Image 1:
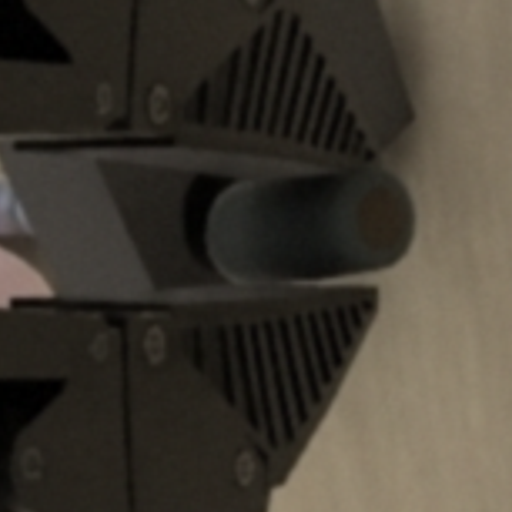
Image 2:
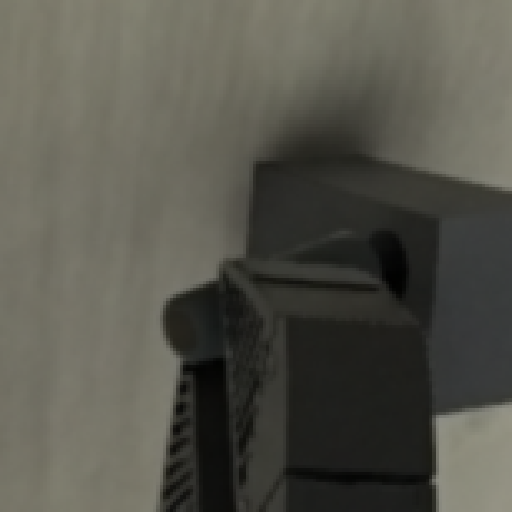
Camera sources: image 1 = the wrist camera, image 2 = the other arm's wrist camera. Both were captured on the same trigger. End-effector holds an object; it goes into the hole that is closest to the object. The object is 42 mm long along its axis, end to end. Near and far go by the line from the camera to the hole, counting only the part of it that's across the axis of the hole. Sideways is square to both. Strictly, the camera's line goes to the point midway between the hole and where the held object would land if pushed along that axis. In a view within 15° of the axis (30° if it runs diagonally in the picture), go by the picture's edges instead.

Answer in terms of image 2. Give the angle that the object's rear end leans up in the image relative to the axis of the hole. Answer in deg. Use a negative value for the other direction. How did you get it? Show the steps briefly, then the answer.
Leading end at (355, 268)
30 mm back along its center line: (232, 307)
If it were straight, that would be at (216, 281)
The difference has a component of 26.9 px down in the image
At about 4.52 px/mm, that's 26.9 / 4.52 = 6.0 mm
Its rear end leans asin(6.0 / 30) = 12° that way, so its leading end points up in the image
So: -12
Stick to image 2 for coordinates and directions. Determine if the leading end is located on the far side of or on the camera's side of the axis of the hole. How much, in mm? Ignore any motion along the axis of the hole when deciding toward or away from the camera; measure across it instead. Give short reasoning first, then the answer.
Image 2: leading end at (355, 268), hole at (383, 271)
Image 1: leading end at (246, 233), hole at (219, 218)
Let g be the gap along the axis, d the offset away from image 2's camera, and s the offset downward in image 2
s ≈ -1.3 mm
In image 2 it looks 5.4 mm out along the axis: 0.88 g + 0.48 d = 5.4
In image 1 it looks 2.6 mm across the axis (down is positive): -0.74 d - 0.67 s = 2.6
Solving: g = 7.4 mm, d = -2.3 mm
So: 2.3 mm to the camera's side
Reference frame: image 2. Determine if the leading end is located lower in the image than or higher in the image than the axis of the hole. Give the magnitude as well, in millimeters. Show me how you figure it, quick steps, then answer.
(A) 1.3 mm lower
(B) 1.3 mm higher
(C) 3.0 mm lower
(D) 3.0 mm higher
Leading end at (355, 268), hole at (383, 271)
Gap along the axis ≈ 7.5 mm
Pushed straight in, it lands at (389, 264)
Its miss has a component of 5.7 px up in the image
Scale that way ≈ 4.33 px/mm
Offset = 5.7 / 4.33 = 1.3 mm
So: B
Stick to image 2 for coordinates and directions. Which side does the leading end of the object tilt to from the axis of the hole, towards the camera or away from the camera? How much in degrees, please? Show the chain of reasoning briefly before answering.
If it were straight, the object would be seen about 62° from end-on
It's seen about 53° from end-on
Its rear end leans 62 - 53 = 9° towards the camera, so its leading end points away from the camera
So: 9° away
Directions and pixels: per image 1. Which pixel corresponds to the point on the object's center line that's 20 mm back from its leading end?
(308, 233)
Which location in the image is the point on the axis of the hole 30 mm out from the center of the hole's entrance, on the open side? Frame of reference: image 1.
(344, 218)
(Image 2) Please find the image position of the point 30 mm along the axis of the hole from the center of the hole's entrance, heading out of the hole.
(246, 284)
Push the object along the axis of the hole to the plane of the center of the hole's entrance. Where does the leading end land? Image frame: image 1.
(217, 232)
